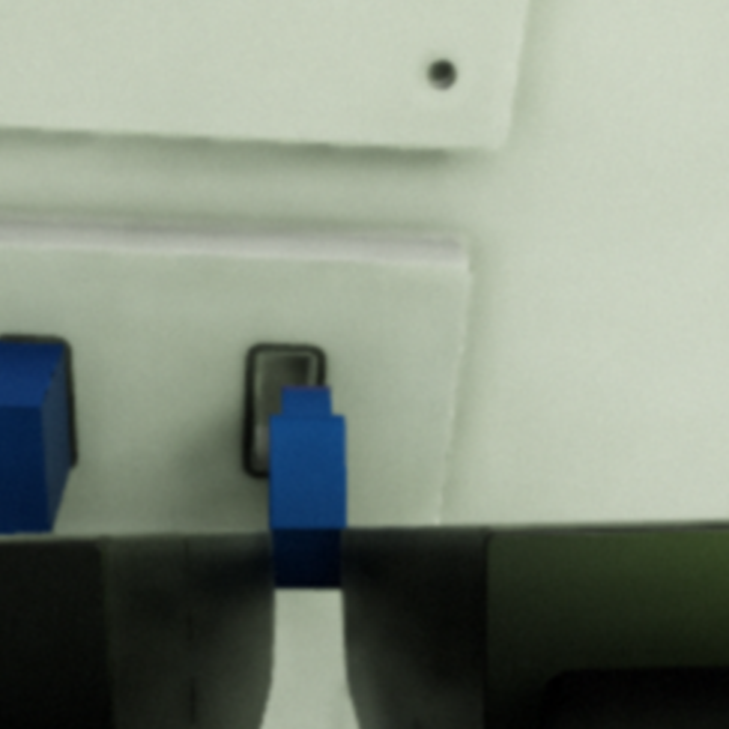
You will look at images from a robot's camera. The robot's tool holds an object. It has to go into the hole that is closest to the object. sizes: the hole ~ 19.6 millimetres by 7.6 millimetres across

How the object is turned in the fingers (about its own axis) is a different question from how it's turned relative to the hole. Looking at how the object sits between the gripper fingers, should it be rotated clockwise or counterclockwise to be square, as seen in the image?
Counterclockwise

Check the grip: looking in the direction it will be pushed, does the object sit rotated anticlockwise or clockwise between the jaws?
It sits rotated clockwise between the jaws.

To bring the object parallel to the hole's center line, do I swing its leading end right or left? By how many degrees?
0 degrees

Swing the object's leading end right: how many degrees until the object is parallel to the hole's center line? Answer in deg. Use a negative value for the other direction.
0

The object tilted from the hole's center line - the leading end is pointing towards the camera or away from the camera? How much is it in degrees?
away, 1 degree

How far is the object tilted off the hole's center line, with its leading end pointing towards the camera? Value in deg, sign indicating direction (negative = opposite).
-1

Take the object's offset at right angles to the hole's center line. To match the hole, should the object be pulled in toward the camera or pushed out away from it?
Pulled in

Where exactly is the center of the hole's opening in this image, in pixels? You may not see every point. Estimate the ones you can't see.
x=283, y=414

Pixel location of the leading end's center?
x=304, y=440

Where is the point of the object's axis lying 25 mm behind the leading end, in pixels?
x=307, y=555

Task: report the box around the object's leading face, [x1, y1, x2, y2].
[280, 385, 330, 493]

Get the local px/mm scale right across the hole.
6.9

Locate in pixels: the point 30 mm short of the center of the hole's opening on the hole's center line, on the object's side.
x=281, y=551

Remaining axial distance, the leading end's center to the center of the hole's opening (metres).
0.0044 m

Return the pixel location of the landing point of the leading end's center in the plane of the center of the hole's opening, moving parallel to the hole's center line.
x=304, y=423

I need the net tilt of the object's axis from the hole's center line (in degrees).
1 degree
